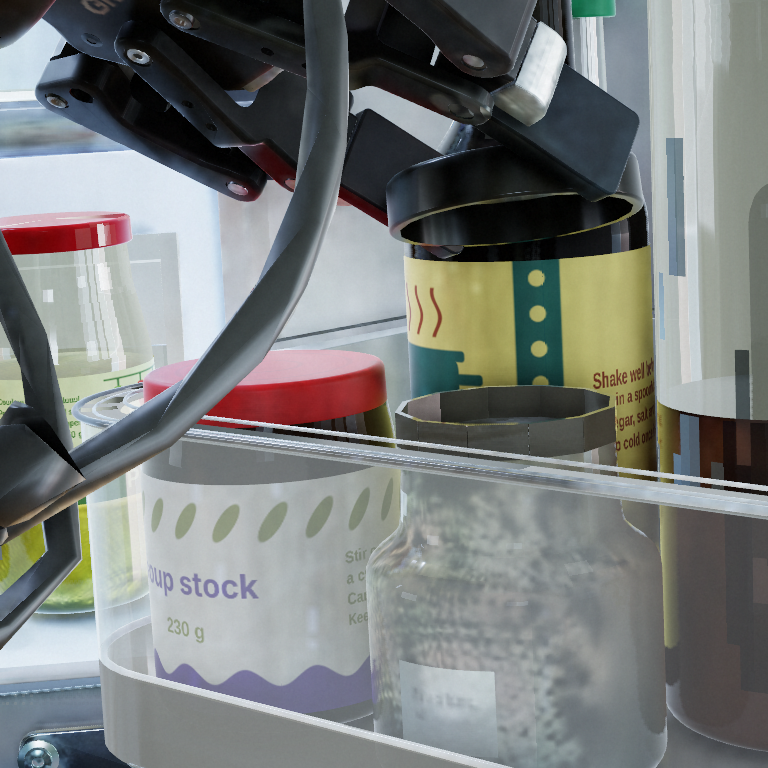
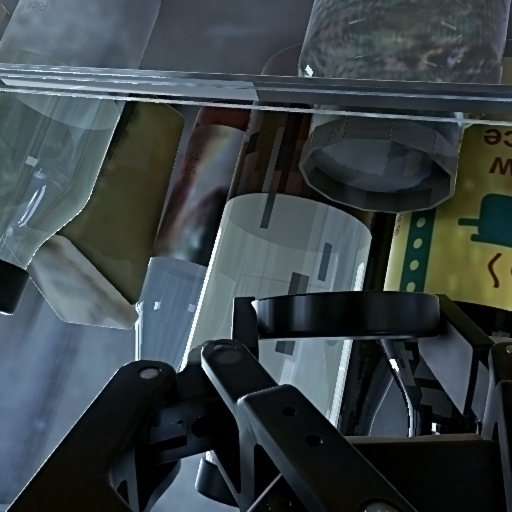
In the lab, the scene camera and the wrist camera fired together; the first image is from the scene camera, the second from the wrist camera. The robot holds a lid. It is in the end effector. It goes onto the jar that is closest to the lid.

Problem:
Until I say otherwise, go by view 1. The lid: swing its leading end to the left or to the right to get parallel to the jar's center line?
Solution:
left
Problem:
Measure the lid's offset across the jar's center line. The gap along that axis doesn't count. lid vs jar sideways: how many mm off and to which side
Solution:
3.7 mm, right
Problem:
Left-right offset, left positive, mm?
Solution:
-3.7 mm
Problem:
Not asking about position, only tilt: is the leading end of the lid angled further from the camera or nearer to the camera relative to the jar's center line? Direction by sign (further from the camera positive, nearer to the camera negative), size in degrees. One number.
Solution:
-16
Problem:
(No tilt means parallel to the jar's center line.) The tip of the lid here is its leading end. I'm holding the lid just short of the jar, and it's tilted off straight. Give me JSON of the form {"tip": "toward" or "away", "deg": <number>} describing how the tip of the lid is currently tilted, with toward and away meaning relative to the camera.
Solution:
{"tip": "toward", "deg": 16}
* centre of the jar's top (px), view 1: [506, 403]
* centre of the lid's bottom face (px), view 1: [516, 221]
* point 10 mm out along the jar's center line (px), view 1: [504, 361]
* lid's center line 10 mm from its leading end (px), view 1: [511, 178]
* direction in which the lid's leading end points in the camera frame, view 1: [0.10, 0.99, -0.11]
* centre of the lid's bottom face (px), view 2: [341, 300]
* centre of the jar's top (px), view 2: [374, 181]
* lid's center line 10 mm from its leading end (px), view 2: [343, 332]
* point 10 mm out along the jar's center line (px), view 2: [368, 207]
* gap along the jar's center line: 42.5 mm
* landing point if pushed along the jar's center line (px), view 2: [366, 183]
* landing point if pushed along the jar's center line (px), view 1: [522, 402]
